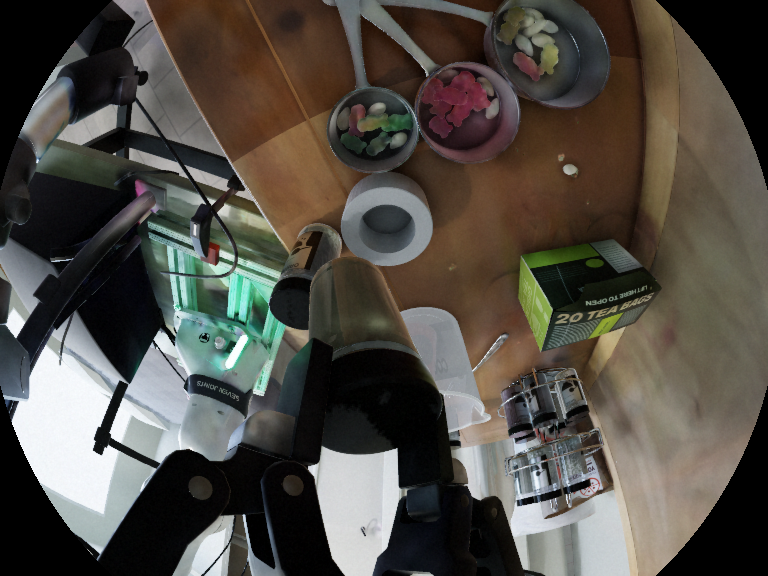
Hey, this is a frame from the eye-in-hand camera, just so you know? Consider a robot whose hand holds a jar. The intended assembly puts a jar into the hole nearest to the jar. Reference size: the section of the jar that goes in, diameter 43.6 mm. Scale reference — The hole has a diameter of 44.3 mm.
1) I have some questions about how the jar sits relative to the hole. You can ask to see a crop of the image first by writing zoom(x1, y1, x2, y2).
zoom(210, 120, 590, 500)
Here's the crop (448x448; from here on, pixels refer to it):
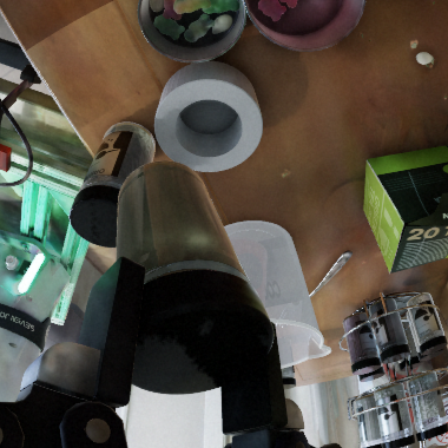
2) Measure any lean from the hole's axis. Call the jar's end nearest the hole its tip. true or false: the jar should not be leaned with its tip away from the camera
true
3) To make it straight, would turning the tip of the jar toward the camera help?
Yes
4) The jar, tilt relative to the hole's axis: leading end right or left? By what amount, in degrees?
Left, 11°
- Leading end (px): [162, 200]
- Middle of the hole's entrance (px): [208, 129]
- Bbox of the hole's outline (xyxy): [175, 99, 242, 157]
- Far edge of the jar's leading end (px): [163, 236]
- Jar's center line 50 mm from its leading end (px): [176, 267]
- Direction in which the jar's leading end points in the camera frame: [-0.21, -0.47, 0.85]
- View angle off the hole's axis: 31°
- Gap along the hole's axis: 68 mm
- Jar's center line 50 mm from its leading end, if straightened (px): [149, 289]
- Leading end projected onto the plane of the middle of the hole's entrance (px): [174, 128]
